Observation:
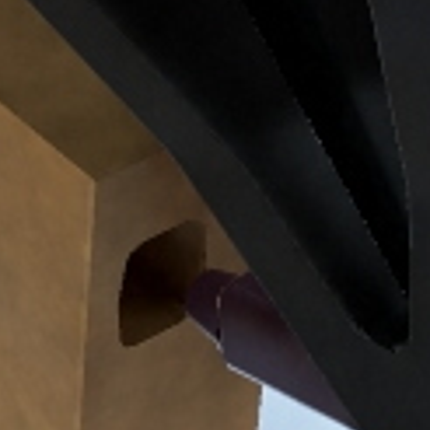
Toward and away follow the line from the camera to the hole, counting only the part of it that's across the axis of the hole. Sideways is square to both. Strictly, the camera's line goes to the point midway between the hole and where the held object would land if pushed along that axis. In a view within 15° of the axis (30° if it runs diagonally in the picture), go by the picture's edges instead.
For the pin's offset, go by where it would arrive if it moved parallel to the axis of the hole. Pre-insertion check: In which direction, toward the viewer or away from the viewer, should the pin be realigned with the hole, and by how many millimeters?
Away from the viewer, 1 mm
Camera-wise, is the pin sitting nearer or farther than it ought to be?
nearer
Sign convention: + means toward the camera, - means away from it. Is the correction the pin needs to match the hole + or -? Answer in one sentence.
The correction is -.
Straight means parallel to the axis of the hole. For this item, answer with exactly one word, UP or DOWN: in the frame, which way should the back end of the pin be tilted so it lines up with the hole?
DOWN
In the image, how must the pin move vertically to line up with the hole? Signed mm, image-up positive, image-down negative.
-2 mm
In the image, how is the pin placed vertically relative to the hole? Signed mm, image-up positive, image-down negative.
+2 mm
